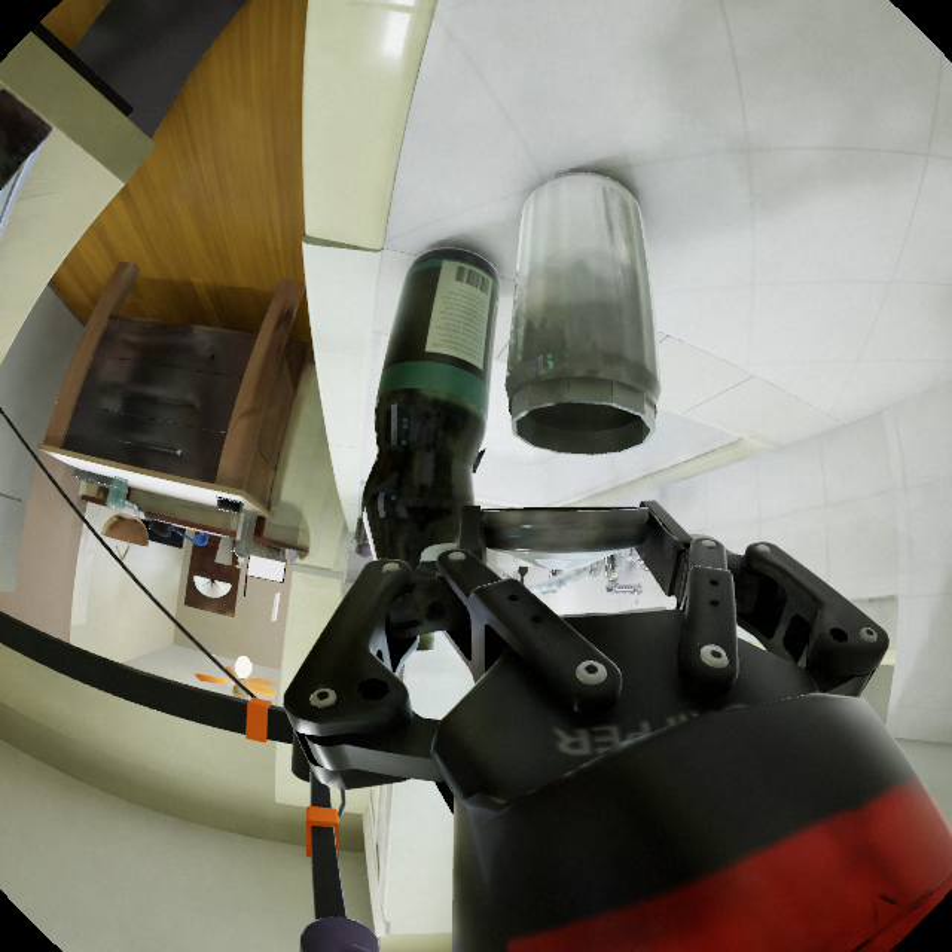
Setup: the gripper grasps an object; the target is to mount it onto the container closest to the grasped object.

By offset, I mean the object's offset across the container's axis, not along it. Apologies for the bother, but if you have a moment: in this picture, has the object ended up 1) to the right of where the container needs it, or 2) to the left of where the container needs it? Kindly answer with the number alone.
2
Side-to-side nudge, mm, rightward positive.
6.7 mm
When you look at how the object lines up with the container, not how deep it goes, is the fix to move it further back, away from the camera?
Yes
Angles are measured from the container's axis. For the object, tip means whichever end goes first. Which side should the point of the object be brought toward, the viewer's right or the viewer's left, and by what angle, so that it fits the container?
The viewer's right, 4°
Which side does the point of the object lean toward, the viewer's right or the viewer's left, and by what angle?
The viewer's left, 4°
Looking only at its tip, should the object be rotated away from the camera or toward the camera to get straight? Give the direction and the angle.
Away from the camera, 13°
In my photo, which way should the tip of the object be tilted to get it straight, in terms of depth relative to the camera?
Away from the camera
